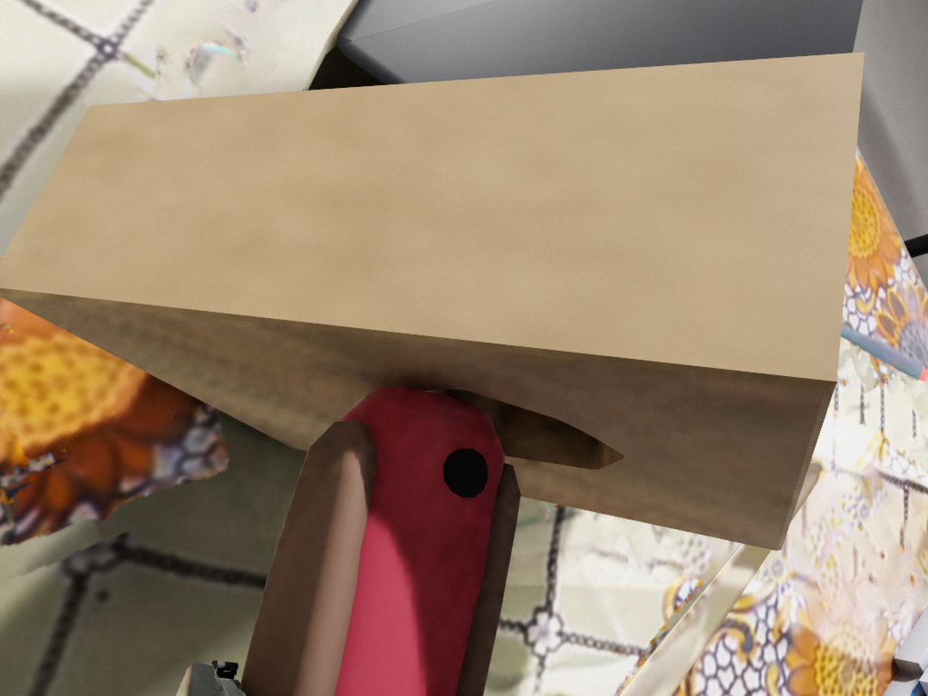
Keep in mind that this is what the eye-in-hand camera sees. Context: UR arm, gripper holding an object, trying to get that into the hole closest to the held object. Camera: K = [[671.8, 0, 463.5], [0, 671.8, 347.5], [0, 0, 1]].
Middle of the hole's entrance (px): [507, 432]
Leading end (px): [430, 401]
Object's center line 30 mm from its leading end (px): [380, 623]
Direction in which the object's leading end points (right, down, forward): [0.20, -0.92, 0.33]
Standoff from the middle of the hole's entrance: 1.2 mm
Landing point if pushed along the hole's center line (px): [433, 394]
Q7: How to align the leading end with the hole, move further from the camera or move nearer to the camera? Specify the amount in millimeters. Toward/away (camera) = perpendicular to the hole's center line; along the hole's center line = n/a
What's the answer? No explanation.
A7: Further, 10.0 mm
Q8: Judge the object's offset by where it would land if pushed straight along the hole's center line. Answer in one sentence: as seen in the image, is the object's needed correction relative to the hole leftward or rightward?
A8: Its needed correction is rightward.
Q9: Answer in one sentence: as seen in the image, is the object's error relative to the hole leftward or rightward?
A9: Its error is leftward.
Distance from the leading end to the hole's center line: 15.8 mm
